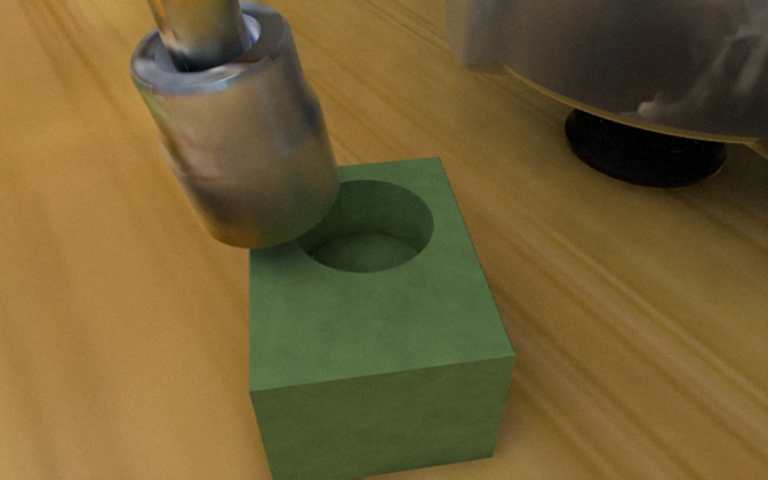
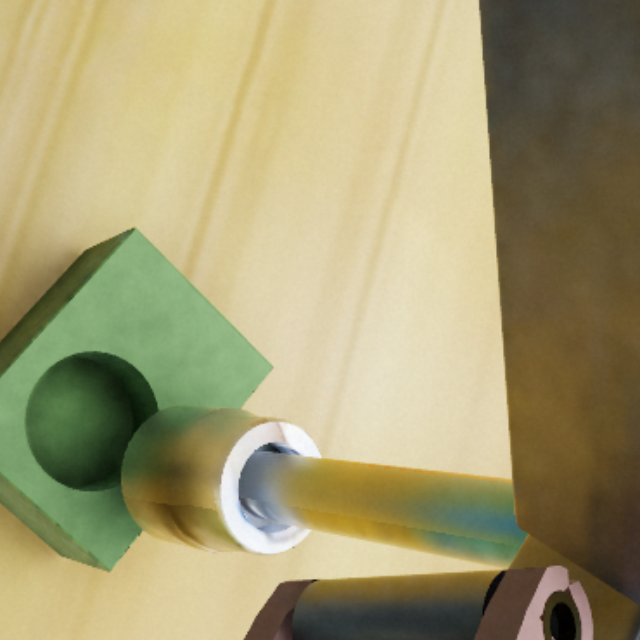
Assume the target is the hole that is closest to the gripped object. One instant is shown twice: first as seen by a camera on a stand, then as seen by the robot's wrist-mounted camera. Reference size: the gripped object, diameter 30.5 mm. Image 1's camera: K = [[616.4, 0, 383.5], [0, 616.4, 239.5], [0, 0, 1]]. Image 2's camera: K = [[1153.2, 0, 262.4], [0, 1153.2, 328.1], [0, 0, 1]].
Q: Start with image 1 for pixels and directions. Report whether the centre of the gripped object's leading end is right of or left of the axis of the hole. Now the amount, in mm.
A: left, 19.8 mm

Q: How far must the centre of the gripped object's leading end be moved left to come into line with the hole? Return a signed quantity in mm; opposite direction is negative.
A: -19.8

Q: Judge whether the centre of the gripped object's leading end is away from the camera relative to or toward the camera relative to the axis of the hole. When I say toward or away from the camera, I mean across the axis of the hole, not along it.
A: toward

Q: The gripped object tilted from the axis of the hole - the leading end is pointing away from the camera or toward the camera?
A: away

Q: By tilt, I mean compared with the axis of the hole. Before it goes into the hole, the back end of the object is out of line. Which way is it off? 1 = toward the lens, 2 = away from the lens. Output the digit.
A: 1
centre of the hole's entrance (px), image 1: (363, 222)
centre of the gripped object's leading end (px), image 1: (269, 194)
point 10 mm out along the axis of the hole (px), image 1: (362, 187)
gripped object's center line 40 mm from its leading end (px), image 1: (198, 18)
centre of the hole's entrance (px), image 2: (93, 421)
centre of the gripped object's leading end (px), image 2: (179, 473)
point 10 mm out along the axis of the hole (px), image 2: (108, 420)
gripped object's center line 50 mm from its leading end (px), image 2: (319, 493)
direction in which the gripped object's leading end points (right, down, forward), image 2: [-0.59, 0.03, 0.81]
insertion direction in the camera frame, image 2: [-0.44, 0.08, 0.89]
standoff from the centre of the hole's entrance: 12.1 mm
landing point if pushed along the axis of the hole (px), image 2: (159, 471)
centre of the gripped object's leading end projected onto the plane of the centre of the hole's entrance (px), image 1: (276, 237)

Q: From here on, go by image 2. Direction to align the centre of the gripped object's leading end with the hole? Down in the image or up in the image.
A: up

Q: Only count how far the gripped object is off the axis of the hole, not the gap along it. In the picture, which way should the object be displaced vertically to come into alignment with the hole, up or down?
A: Up

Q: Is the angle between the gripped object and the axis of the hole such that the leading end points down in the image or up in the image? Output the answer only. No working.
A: up

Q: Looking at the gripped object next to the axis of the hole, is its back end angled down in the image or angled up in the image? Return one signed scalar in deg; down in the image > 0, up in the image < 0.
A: 2

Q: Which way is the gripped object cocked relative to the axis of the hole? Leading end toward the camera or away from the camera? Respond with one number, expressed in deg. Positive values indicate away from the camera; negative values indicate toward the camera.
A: -10

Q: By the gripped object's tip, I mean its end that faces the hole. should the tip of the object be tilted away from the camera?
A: yes

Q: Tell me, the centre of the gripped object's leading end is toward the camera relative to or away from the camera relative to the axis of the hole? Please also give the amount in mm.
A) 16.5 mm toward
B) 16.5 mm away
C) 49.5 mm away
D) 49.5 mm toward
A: B

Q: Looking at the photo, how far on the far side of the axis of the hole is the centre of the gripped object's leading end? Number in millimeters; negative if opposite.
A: 16.5
